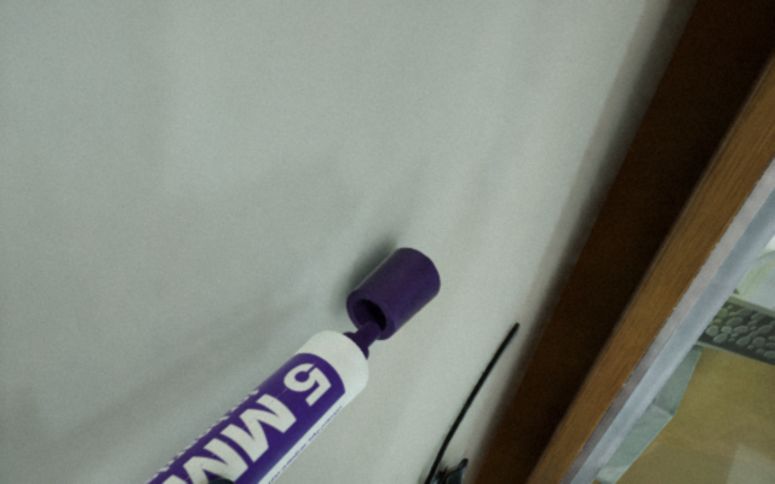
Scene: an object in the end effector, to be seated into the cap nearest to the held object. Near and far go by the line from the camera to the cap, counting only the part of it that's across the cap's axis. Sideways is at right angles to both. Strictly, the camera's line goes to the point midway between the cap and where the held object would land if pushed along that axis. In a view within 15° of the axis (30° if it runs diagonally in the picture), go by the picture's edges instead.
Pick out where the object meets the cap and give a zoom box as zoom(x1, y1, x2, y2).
zoom(290, 270, 460, 440)
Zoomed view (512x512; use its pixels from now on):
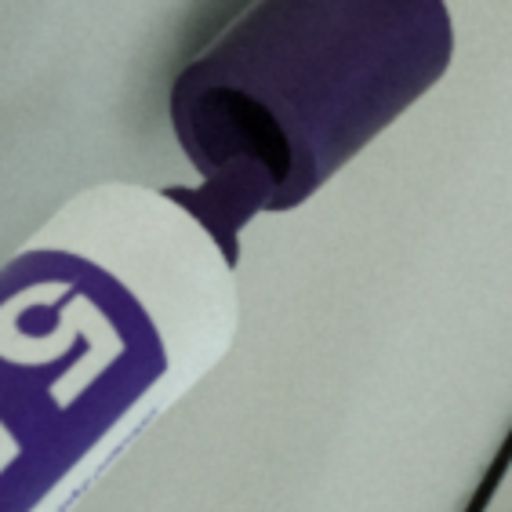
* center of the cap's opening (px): (240, 138)
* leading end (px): (260, 169)
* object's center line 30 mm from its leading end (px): (68, 351)
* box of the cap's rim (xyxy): [190, 86, 290, 189]
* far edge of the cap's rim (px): (212, 164)
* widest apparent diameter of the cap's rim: 121 px
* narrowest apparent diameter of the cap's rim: 76 px
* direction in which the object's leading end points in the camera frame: [0.46, -0.35, 0.82]
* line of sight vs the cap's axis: 50.8 deg
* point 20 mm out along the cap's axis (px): (107, 262)
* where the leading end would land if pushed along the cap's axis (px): (310, 121)
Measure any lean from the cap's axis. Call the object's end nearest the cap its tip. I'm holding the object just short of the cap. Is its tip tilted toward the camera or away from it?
Away from the camera.
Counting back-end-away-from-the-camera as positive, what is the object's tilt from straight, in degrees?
-10.2 degrees
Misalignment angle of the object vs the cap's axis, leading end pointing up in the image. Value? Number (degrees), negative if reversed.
-0.4
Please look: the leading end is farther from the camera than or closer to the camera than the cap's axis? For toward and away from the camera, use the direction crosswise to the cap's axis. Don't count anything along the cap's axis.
closer
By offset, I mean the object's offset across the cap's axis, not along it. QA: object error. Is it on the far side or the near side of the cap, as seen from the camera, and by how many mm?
Near side, 9 mm
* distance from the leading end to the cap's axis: 9 mm
